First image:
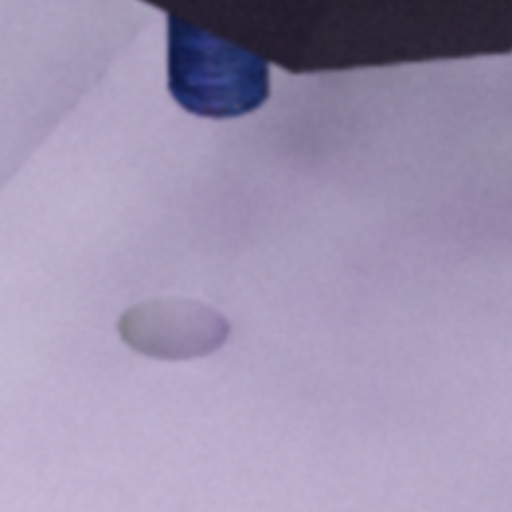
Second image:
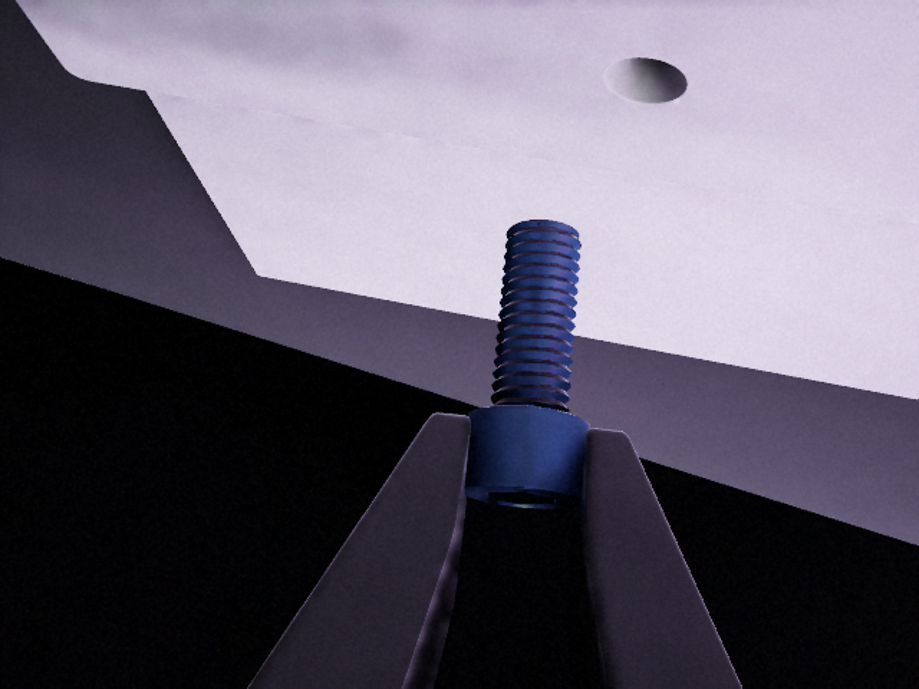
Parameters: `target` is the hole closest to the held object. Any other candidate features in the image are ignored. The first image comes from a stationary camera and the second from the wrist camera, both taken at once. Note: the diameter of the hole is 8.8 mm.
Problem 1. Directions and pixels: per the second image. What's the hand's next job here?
Tilt the held object's tail end 6° left, pivoting on its leading end. Shift the held object 7.6 mm right. Then slide it straight in.
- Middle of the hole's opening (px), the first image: (173,325)
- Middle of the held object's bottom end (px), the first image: (218,89)
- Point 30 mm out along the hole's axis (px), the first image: (183,31)
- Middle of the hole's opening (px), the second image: (645,82)
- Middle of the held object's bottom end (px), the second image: (544,234)
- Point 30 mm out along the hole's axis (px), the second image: (599,338)
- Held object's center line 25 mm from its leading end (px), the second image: (524,470)
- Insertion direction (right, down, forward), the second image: [0.20, -0.94, 0.28]
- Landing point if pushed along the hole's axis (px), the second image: (576,71)
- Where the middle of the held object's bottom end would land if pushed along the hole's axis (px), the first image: (209,277)
